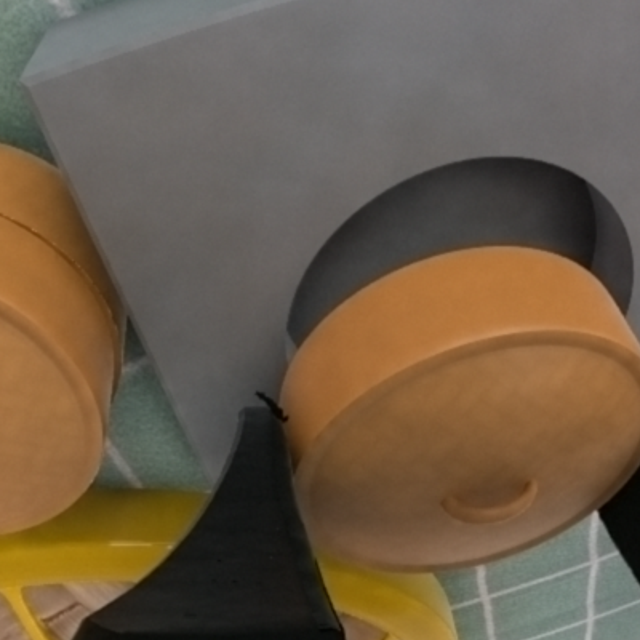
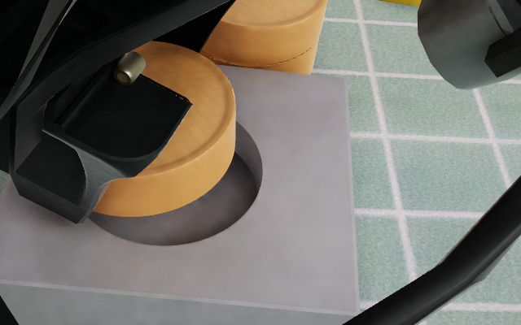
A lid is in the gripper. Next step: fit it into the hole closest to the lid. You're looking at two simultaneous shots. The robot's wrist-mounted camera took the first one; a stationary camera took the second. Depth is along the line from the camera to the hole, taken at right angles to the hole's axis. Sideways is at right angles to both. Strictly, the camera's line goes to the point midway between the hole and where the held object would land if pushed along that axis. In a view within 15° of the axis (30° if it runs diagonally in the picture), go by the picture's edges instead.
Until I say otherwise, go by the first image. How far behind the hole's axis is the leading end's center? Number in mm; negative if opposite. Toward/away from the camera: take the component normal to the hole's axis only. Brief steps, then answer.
The first image: leading end at [456, 392], hole at [469, 326]
The second image: leading end at [140, 141], hole at [167, 165]
Let g be the gap along the axis, d the offset away from the first image's camera, and s the offset to the right in the first image
s ≈ -6.3 mm
In the first image it looks 9.2 mm out along the axis: 0.69 g + 0.73 d + 0.03 s = 9.2
In the second image it looks -8.4 mm across the axis (right is positive): -1.0 d + 0.05 s = -8.4
Solving: g = 5.1 mm, d = 8.1 mm
Answer: +8.1
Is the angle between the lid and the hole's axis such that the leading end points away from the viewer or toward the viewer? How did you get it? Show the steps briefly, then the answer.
If it were straight, the lid would be seen about 48° from end-on
It's seen about 51° from end-on
Its back end leans 51 - 48 = 3° away from the viewer, so its leading end points toward the viewer
Answer: toward
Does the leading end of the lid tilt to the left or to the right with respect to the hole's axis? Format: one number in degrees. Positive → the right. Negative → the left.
+2
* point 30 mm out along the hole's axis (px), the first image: [527, 460]
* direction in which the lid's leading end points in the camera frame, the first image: [0.02, -0.62, 0.78]
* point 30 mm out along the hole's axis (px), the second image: [165, 99]
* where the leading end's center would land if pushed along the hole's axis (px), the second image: [141, 152]
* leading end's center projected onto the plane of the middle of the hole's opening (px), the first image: [449, 372]
